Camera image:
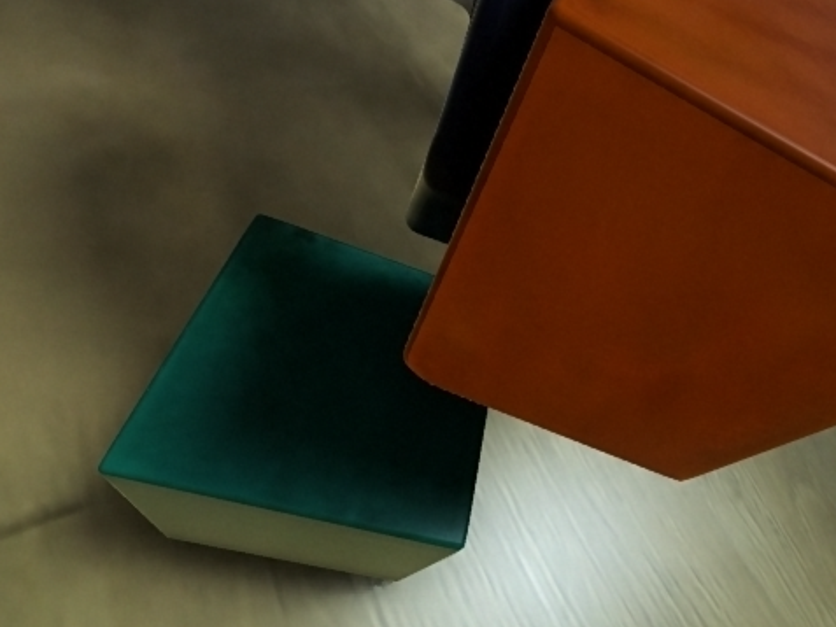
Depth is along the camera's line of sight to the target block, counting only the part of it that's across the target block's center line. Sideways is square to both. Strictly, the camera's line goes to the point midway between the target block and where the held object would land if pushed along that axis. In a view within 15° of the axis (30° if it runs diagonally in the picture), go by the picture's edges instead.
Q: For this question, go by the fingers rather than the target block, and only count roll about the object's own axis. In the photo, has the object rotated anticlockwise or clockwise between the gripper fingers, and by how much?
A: It has rotated 6° clockwise between the fingers.
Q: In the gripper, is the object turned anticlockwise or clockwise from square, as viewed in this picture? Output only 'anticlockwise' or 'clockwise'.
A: clockwise
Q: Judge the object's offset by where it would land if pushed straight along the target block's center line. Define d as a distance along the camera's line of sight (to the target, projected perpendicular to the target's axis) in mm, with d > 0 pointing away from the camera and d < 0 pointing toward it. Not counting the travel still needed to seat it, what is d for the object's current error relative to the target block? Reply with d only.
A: 11
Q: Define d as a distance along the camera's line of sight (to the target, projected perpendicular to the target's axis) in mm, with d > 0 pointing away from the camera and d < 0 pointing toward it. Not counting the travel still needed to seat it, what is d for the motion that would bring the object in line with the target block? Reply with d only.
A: -11
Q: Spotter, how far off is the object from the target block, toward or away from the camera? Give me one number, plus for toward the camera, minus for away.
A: -11 mm
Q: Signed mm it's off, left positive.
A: -25 mm
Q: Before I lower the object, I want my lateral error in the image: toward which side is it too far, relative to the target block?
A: The right.
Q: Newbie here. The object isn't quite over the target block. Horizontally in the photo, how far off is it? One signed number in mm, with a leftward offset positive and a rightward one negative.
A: -25 mm
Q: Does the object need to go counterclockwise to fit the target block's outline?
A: Yes
